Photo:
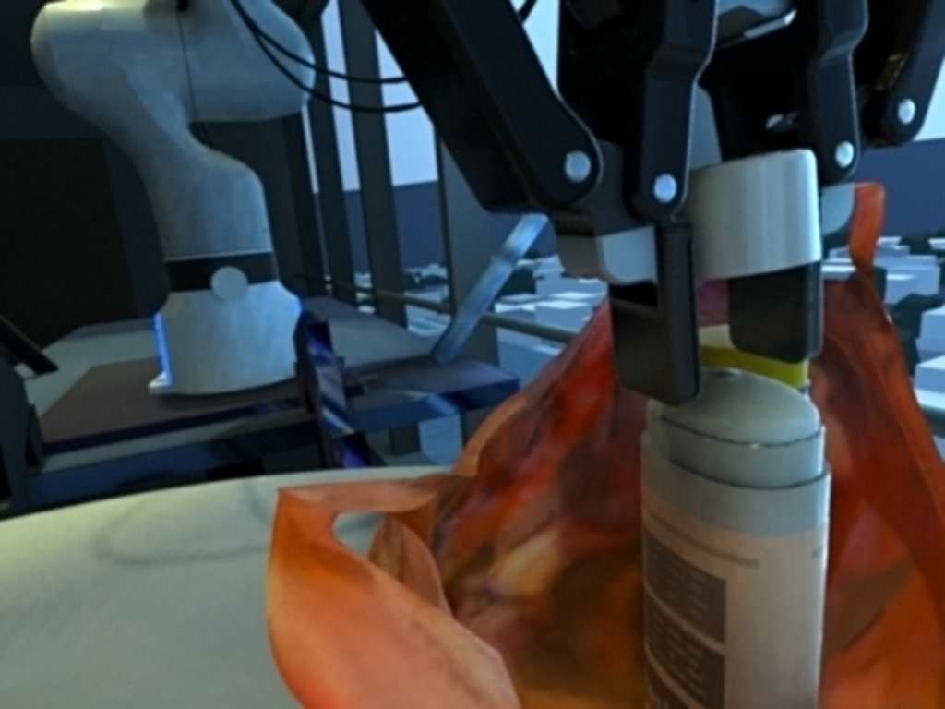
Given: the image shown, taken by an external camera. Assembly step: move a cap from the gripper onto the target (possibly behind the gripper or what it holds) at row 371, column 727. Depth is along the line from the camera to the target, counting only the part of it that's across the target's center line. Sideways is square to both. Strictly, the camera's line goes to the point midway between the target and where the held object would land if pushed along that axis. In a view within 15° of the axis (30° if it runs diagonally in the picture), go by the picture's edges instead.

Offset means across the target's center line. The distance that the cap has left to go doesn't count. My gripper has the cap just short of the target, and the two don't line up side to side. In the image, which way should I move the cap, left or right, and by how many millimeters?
Right, 3.7 mm
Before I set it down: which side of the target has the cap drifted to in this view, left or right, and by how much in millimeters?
Left, 3.7 millimeters
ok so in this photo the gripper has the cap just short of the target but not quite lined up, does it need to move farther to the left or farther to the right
farther to the right
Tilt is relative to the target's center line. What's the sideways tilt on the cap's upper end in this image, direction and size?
Left, 5°
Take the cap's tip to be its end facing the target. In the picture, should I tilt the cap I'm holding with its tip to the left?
Yes
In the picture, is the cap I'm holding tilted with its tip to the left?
No
